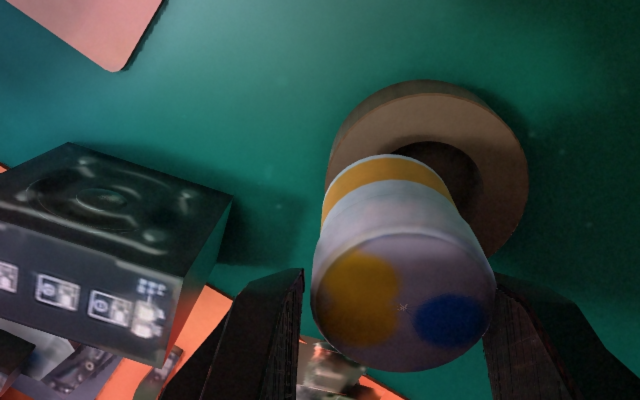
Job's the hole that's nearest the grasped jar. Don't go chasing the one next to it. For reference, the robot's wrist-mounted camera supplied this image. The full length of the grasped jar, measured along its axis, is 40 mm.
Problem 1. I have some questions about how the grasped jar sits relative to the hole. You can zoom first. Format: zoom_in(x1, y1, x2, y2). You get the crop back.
zoom_in(240, 0, 600, 360)
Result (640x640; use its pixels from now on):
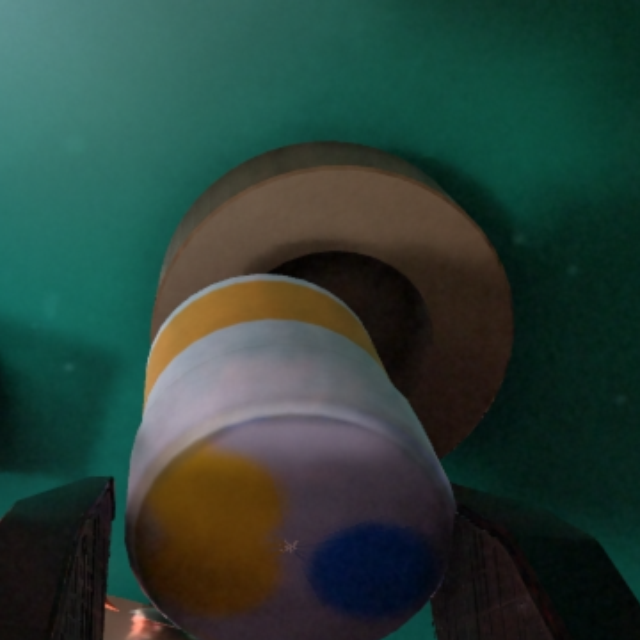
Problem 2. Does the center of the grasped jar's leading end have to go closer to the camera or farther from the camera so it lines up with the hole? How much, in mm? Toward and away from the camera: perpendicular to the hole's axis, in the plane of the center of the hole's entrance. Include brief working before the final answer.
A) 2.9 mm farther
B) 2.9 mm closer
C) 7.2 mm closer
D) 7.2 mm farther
Leading end at [259, 373], hole at [329, 345]
Gap along the axis ≈ 21.8 mm
Pushed straight in, it lands at [254, 317]
Its miss has a component of 41.2 px closer to the camera
Scale that way ≈ 5.71 px/mm
Offset = 41.2 / 5.71 = 7.2 mm
Final answer: D
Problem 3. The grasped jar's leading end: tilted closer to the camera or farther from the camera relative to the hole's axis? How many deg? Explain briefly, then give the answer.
Leading end at [259, 373]
30 mm back along its center line: [274, 495]
If it were straight, that would be at [270, 487]
The difference has a component of 8.8 px farther from the camera
At about 7.9 px/mm, that's 8.8 / 7.9 = 1.1 mm
Its back end leans asin(1.1 / 30) = 2° that way, so its leading end points closer to the camera
Final answer: 2° closer
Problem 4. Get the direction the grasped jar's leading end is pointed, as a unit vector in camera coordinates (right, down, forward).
[0.06, -0.43, 0.90]
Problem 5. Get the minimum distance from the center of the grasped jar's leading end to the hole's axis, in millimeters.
13.1
